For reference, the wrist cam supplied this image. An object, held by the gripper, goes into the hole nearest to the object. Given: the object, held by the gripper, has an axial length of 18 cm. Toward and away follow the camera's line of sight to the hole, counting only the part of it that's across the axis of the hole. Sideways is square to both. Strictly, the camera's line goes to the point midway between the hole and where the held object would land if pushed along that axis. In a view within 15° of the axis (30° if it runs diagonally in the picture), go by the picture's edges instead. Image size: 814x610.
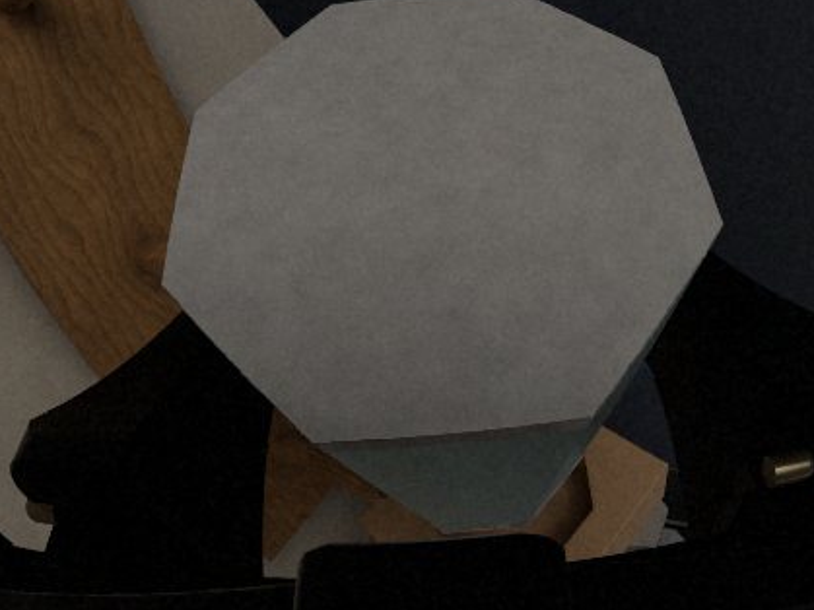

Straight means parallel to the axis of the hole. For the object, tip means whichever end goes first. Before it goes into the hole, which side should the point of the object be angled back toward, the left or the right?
It should be angled back toward the right.
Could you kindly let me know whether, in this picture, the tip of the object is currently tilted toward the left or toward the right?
The tip is tilted toward the left.
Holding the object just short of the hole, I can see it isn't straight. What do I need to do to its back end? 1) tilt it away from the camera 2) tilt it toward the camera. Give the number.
1
